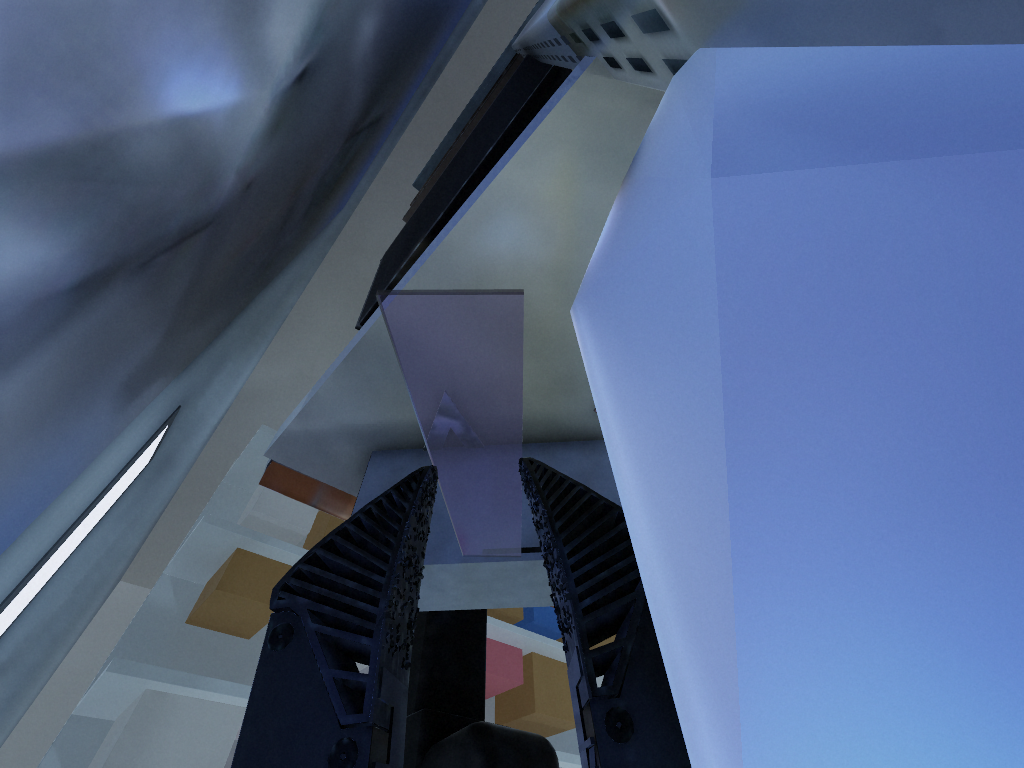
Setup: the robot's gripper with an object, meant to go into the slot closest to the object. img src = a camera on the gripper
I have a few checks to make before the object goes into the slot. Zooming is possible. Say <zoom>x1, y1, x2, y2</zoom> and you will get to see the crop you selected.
<zoom>360, 400, 580, 620</zoom>
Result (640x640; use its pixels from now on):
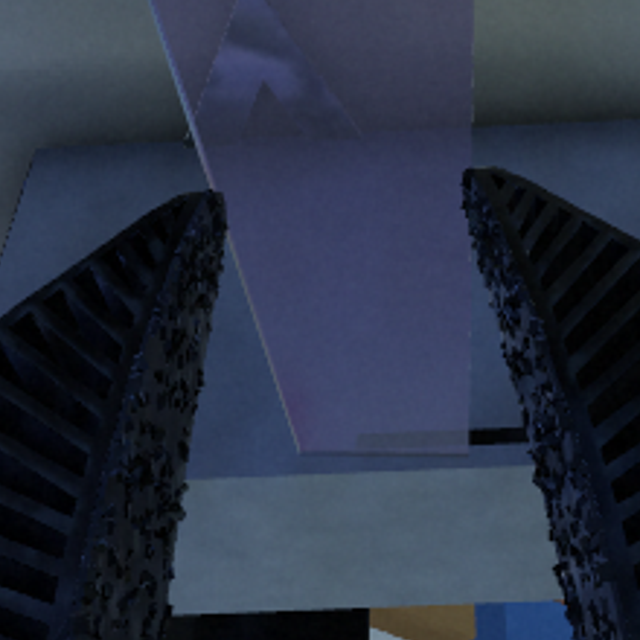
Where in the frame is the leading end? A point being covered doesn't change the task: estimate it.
(384,452)
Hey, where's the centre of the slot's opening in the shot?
(455,438)
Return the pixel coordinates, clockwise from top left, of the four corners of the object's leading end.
(300,446), (468,447), (468,457), (299,456)
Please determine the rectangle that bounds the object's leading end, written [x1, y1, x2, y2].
[299, 446, 468, 457]
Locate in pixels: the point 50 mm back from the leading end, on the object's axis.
(365,336)
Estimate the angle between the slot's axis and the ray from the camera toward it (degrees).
31°
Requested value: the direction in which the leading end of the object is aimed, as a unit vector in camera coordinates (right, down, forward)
[0.01, 0.63, 0.78]
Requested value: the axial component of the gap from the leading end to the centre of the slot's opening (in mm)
3 mm
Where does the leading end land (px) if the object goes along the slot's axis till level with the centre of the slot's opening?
(385,462)
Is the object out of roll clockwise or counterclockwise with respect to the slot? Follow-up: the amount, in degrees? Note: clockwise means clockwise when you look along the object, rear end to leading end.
clockwise, 2°
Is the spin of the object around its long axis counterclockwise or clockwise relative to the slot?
clockwise
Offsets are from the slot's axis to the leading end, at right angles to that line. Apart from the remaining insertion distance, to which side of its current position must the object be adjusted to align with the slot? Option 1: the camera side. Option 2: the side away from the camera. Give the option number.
2
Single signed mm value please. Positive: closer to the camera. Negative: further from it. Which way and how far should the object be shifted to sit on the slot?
-3
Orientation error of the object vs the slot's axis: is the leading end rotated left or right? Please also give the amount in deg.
left, 1°
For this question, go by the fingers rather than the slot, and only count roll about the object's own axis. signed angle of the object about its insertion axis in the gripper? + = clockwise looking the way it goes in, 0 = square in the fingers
+6°
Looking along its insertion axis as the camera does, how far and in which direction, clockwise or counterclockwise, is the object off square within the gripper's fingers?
It's 6° clockwise off square in the fingers.
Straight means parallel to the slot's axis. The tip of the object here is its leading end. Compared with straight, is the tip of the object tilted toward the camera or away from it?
The tip is tilted 13° away from the camera.
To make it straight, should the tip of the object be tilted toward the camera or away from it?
The tip should be tilted 13° toward the camera.
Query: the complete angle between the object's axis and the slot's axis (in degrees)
13°
